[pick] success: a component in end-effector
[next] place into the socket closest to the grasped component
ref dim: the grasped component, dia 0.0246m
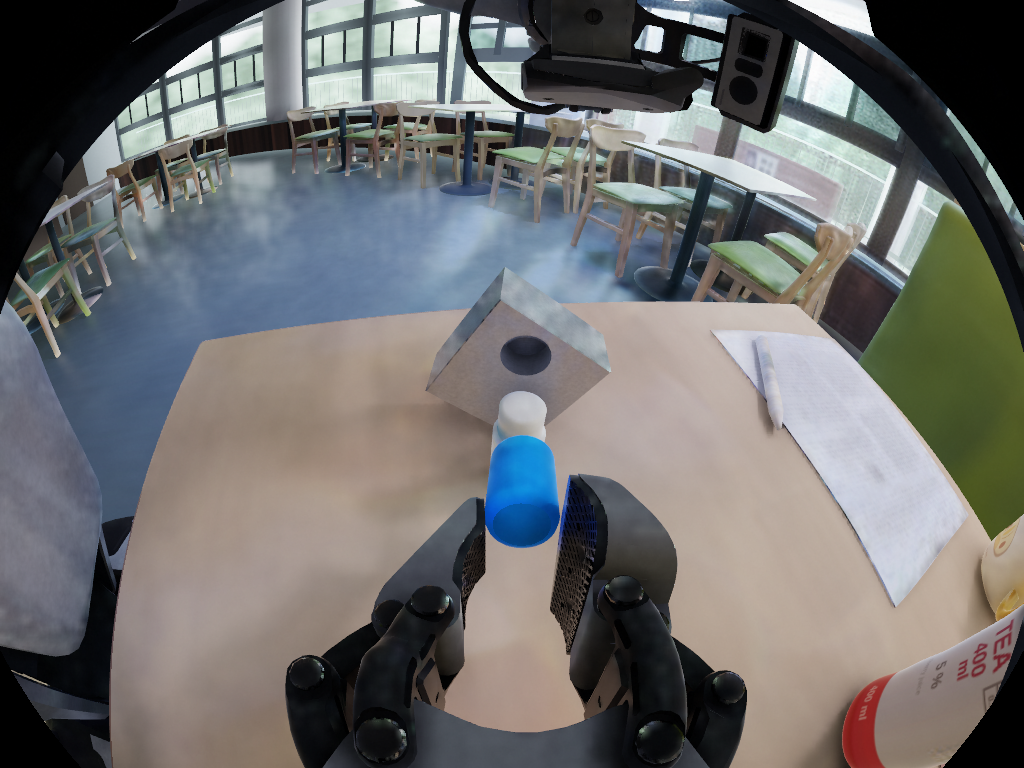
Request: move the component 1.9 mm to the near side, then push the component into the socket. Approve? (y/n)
No. Tilt the component's rear end 21 degrees to the far side, pivoting on its leading end. Then make that move, and push it straight in.

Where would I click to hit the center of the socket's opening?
x=525, y=356

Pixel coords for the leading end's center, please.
x=522, y=462

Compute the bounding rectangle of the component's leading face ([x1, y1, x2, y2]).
[490, 435, 554, 487]

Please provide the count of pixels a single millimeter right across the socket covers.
2.0

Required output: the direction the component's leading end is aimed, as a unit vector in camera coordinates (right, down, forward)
[0.03, -0.38, 0.93]

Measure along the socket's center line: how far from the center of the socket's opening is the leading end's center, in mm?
62.8 mm

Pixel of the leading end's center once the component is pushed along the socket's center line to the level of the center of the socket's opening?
x=526, y=359

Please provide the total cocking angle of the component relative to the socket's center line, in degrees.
21
